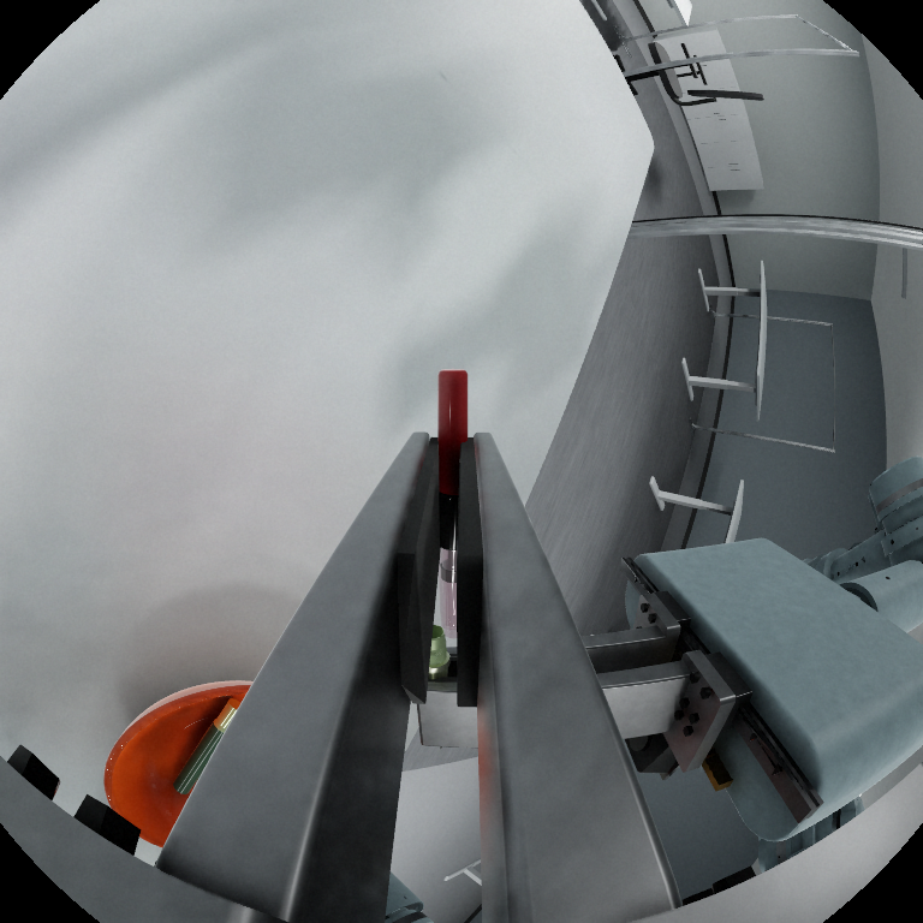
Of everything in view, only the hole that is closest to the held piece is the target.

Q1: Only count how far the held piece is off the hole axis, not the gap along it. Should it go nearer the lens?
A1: No
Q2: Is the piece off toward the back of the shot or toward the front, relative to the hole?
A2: Toward the front
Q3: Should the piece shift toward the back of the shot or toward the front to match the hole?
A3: Toward the back
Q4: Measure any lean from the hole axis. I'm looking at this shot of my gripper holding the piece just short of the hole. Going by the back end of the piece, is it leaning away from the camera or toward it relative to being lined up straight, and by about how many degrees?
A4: Toward the camera, 5°
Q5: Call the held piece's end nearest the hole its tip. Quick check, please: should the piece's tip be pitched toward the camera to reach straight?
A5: Yes
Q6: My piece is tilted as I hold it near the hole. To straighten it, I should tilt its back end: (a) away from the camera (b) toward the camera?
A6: a
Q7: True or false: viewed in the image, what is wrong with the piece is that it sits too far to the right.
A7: True
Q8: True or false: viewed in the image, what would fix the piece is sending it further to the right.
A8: False
